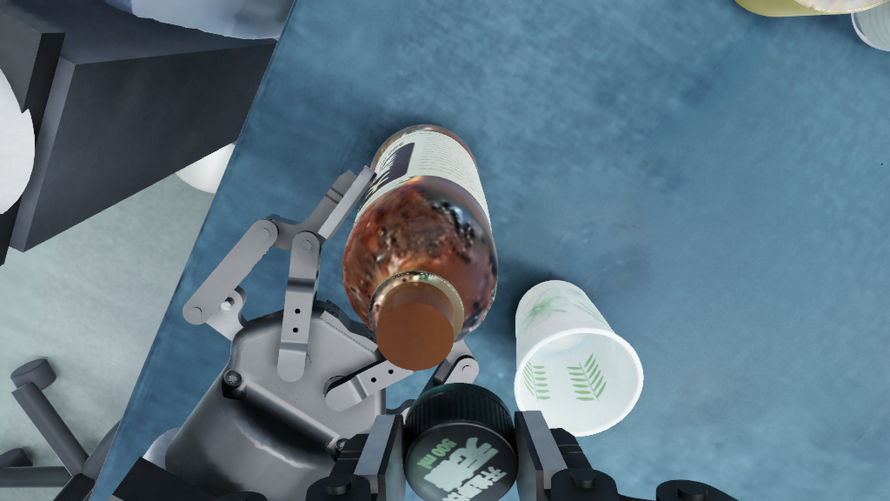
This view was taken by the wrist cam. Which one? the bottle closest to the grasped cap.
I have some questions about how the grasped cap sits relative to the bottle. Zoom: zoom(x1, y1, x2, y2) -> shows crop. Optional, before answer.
zoom(290, 211, 580, 501)
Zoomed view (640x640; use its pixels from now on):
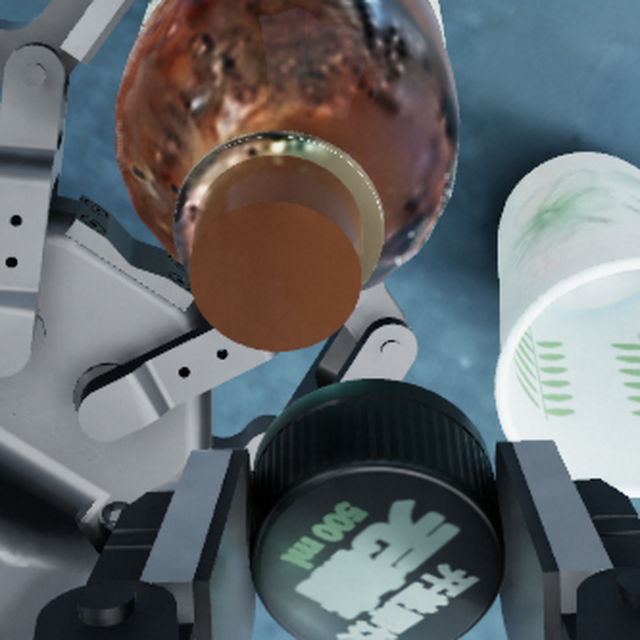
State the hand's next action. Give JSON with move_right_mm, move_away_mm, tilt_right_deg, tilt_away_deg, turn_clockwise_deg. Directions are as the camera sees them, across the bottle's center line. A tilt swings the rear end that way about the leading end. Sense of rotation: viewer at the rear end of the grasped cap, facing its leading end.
{"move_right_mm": -14.8, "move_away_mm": -12.4, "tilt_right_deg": -1, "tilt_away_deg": 1, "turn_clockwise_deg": 0}
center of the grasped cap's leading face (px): [372, 477]
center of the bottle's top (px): [275, 278]
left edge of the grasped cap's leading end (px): [252, 471]
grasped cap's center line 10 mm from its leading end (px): [373, 532]
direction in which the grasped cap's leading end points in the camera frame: [0.01, -0.36, 0.93]
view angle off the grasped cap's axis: 39°
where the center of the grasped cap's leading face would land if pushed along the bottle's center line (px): [371, 357]
